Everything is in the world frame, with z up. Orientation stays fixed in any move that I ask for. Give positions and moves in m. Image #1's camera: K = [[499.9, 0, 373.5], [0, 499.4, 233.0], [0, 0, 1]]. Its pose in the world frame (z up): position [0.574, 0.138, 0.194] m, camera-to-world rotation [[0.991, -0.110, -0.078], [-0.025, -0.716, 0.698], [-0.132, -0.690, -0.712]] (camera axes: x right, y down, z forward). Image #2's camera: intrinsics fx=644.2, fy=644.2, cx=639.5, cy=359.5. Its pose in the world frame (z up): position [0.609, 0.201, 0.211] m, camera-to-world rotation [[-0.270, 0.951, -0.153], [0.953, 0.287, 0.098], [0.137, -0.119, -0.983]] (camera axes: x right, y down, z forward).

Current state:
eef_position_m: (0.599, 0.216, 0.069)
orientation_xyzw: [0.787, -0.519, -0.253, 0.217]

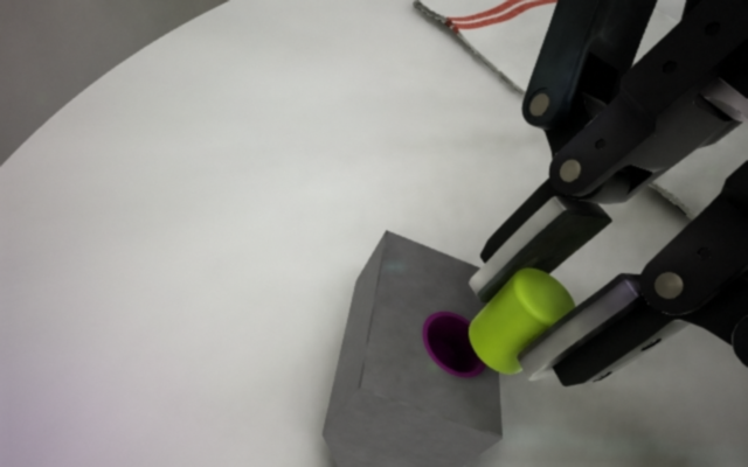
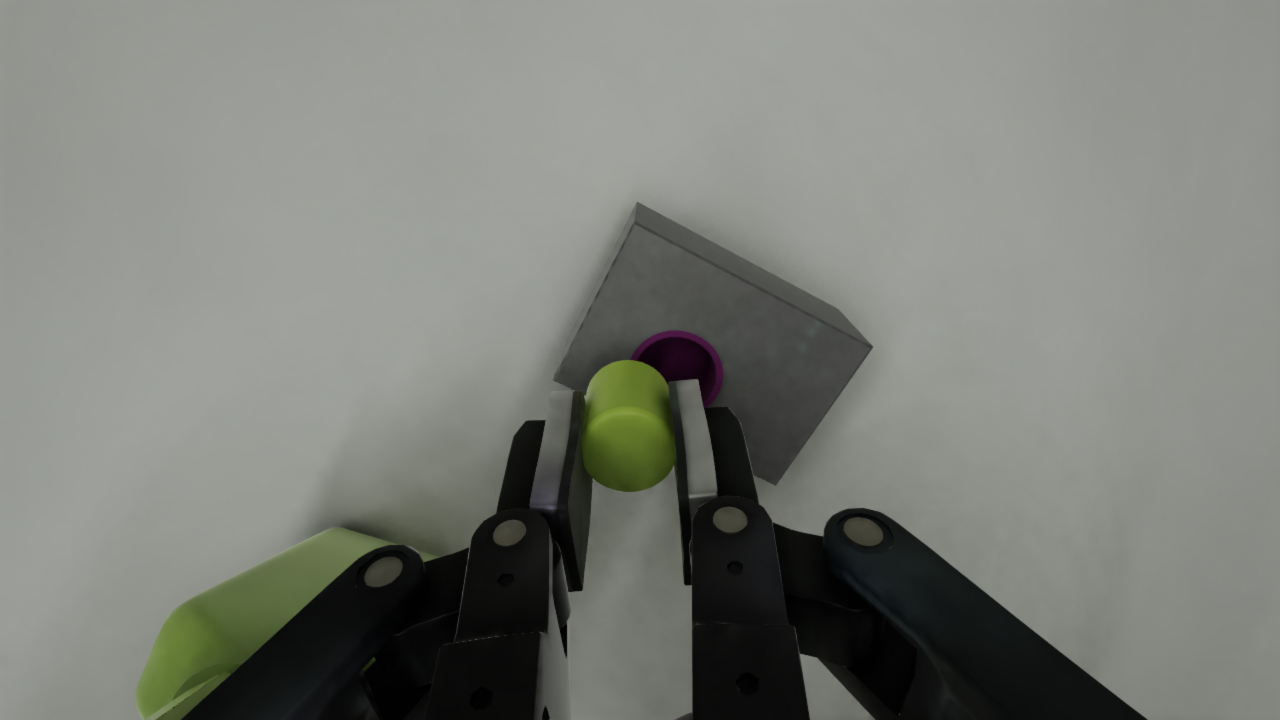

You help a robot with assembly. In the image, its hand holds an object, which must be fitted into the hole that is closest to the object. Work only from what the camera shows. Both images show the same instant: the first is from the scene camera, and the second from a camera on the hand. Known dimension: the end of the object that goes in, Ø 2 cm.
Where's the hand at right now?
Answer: (0.599, 0.216, 0.069)

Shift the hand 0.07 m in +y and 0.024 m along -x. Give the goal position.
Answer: (0.575, 0.286, 0.069)
